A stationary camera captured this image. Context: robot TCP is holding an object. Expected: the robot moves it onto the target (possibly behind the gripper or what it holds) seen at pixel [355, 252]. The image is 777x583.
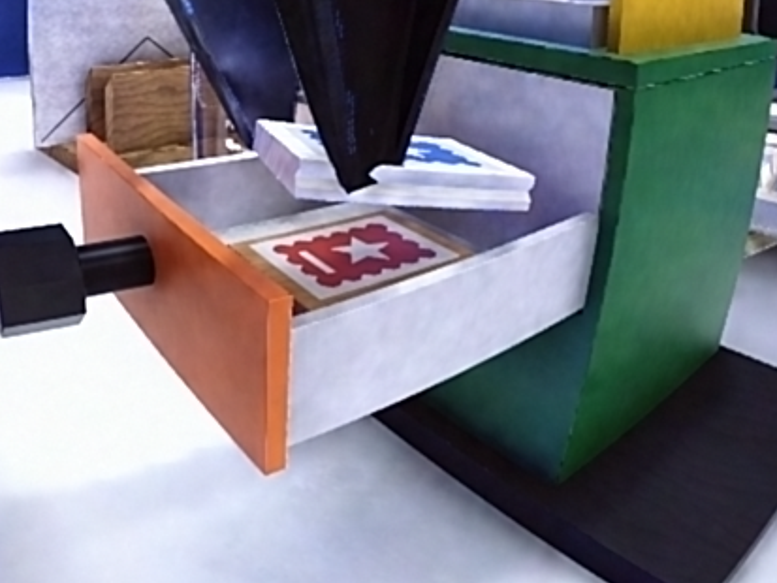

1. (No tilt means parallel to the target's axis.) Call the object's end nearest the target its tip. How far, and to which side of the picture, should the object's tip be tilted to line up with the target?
6.3° to the right

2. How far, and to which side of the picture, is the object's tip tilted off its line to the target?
6.3° to the left

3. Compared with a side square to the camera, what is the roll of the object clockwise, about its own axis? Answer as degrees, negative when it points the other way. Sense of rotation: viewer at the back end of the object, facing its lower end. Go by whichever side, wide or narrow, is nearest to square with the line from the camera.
-24.4

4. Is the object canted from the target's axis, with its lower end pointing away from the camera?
no

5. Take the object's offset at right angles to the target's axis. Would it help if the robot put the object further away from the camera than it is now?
Yes

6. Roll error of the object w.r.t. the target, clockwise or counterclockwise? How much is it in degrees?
16.6 deg clockwise
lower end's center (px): (383, 181)
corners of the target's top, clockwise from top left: (226, 243), (388, 209), (484, 257), (309, 312)
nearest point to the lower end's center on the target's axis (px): (361, 160)
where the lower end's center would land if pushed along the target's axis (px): (376, 279)
